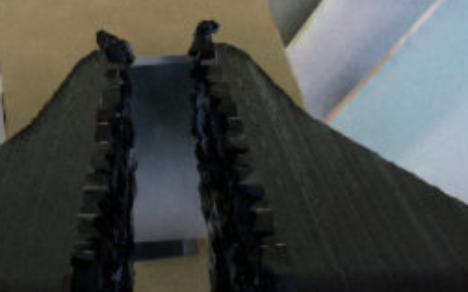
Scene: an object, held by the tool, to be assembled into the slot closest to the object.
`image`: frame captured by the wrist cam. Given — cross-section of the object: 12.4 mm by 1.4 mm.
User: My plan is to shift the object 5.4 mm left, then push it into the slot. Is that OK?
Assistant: No. Swing the object's tail end 7° farther from the camera, pivoting on its leading end. Turn it 4° counterclockwise, as seen from its tail end. Then make that move, and guide it straight in.
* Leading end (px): (170, 237)
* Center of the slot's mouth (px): (130, 251)
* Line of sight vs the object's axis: 41°
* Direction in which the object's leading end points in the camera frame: [0.10, 0.76, 0.64]
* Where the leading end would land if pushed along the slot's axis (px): (171, 250)
